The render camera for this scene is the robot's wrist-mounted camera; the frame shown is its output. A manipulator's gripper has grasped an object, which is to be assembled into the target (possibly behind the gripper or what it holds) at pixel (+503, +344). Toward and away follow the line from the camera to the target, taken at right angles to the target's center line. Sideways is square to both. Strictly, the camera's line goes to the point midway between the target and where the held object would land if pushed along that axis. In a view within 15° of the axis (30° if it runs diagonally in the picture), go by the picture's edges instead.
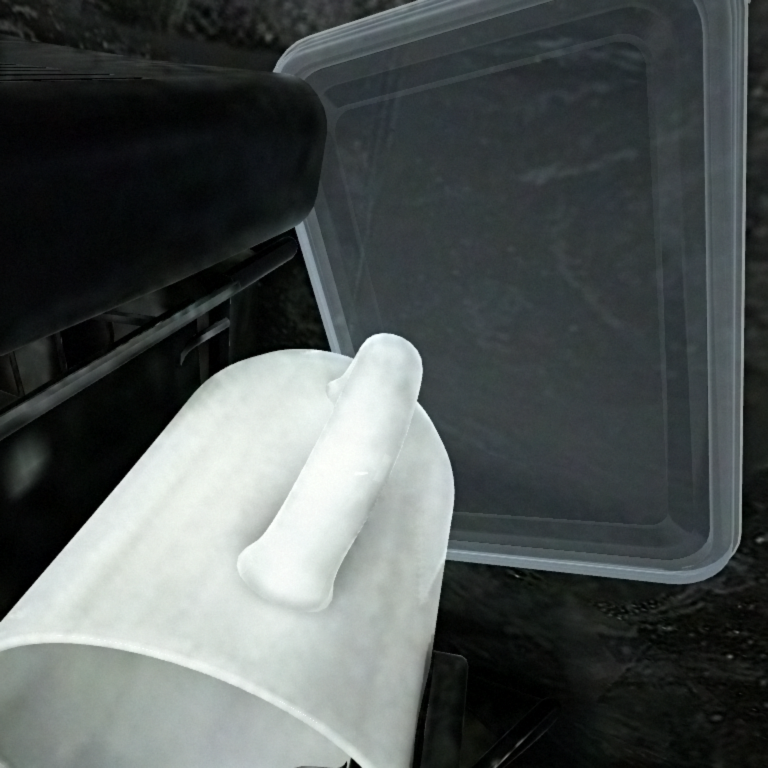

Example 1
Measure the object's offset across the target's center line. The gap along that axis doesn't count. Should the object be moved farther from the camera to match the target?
No

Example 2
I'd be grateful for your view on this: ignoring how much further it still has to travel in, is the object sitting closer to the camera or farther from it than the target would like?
farther

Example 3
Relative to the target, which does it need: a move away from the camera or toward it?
toward

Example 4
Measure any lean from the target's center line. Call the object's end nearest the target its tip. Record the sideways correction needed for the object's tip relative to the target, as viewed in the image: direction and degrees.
Right, 11°

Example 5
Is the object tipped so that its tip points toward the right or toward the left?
Its tip points toward the left.

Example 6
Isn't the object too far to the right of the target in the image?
No

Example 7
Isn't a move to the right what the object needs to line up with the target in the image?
Yes

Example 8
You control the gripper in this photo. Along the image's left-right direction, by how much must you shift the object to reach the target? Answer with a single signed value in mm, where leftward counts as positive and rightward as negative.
-27.8 mm
